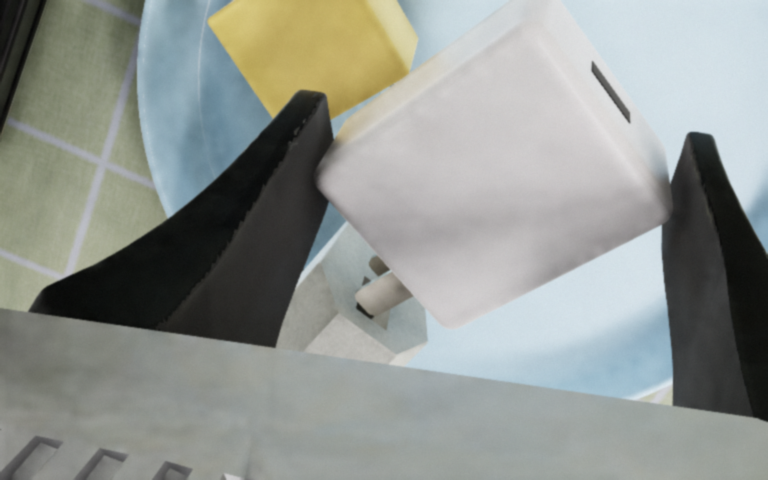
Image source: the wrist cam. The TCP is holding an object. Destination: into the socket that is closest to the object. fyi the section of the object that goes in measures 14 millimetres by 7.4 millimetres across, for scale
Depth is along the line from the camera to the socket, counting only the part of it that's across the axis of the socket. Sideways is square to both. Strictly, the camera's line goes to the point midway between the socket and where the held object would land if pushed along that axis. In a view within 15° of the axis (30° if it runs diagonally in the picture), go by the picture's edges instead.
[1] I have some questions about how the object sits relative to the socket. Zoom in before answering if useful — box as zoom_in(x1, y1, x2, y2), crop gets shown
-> zoom_in(230, 50, 550, 370)
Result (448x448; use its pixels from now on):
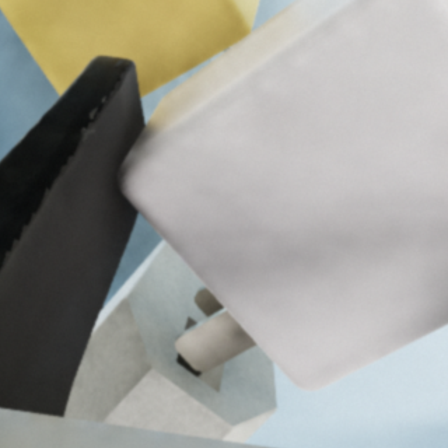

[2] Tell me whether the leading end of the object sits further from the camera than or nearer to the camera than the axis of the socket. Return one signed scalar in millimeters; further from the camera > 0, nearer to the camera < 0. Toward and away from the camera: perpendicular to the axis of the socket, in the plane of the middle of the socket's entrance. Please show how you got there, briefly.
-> Leading end at [195, 333], socket at [203, 353]
Gap along the axis ≈ 4.0 mm
Pushed straight in, it lands at [180, 349]
Its miss has a component of 13.2 px nearer to the camera
Scale that way ≈ 2.88 px/mm
Offset = 13.2 / 2.88 = 4.6 mm
Final answer: -4.6

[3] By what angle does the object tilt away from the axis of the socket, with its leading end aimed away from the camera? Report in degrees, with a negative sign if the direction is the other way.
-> 6

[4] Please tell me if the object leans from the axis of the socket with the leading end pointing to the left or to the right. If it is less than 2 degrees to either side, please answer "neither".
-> left
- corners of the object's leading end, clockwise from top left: [191, 293], [219, 324], [199, 376], [169, 343]
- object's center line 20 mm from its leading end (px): [293, 277]
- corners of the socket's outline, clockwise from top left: [188, 315], [228, 345], [219, 393], [176, 361]
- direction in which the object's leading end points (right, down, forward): [-0.74, 0.45, 0.50]
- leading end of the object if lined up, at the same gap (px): [218, 337]
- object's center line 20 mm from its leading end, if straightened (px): [275, 247]
